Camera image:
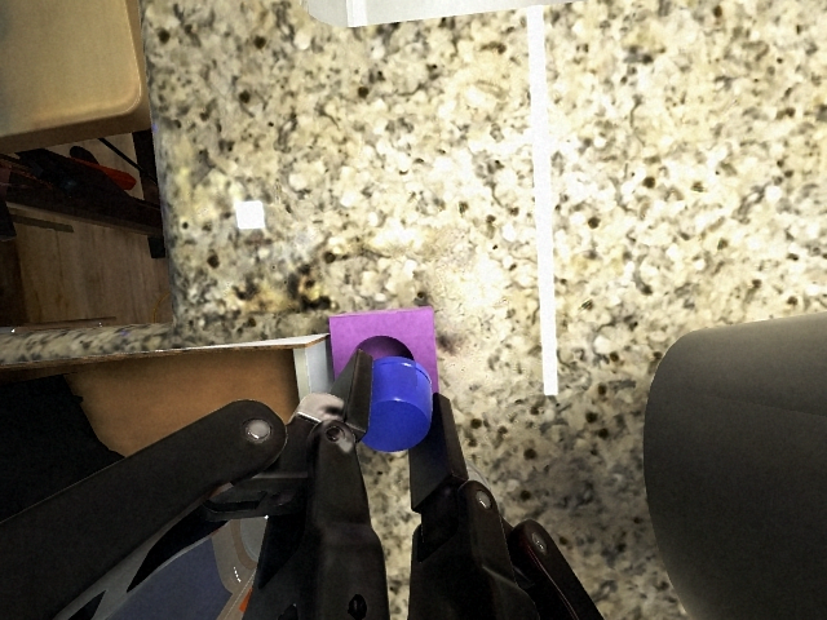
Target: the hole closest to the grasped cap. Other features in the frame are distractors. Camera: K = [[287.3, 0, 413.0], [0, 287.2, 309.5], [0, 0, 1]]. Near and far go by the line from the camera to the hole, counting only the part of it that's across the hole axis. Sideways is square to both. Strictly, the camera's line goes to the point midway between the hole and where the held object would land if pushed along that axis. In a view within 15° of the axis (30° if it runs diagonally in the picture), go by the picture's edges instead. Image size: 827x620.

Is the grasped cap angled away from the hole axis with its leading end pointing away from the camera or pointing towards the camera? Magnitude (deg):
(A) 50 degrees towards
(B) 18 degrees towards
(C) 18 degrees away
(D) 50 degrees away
B
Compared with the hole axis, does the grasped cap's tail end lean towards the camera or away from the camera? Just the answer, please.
Away
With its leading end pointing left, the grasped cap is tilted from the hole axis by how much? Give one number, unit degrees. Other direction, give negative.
13
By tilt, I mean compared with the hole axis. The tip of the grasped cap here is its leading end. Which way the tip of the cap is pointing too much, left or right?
It points too much to the left.
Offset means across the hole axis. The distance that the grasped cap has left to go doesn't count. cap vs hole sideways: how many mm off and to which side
7.8 mm, right
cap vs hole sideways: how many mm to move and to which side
7.8 mm, left
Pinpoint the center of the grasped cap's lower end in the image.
(393, 386)
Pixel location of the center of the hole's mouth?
(381, 368)
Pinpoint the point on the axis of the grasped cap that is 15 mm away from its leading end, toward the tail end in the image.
(392, 413)
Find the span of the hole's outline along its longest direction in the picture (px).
68
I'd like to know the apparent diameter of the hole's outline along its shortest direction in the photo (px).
65
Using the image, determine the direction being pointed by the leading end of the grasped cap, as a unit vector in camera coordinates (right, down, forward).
[-0.06, -0.43, 0.90]
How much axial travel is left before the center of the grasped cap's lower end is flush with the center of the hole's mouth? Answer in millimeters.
19.6 mm
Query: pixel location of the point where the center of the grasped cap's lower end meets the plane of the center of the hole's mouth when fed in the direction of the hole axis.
(397, 372)
